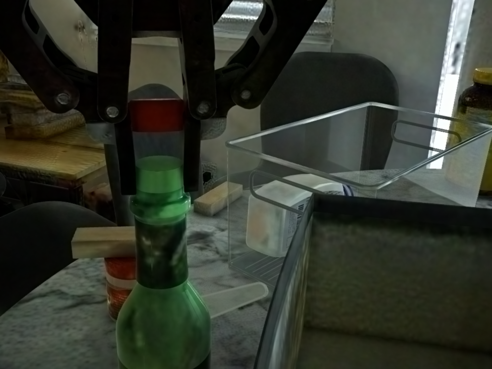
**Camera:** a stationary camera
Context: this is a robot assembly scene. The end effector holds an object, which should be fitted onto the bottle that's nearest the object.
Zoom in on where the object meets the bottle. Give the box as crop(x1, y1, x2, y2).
crop(90, 60, 220, 190)
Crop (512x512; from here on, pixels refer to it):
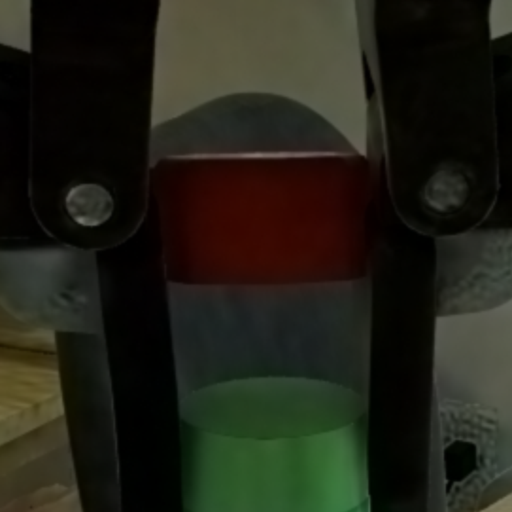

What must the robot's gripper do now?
Swing the object's top 11 degrees toward the camera, pivoting on its leading end. Then slide it straight on.

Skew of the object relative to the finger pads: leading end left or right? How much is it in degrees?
0 degrees

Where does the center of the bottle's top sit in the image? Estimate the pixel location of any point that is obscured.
(272, 405)

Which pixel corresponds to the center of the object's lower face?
(267, 276)

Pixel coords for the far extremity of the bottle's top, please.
(271, 375)

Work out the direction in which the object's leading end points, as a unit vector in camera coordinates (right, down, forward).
[0.01, 0.98, 0.18]

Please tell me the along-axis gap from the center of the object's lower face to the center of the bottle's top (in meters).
0.0155 m

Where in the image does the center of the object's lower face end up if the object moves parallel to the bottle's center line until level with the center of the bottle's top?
(271, 406)

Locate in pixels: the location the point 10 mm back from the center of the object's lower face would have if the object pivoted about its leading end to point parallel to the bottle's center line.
(264, 189)

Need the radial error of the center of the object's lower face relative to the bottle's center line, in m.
0.0002 m
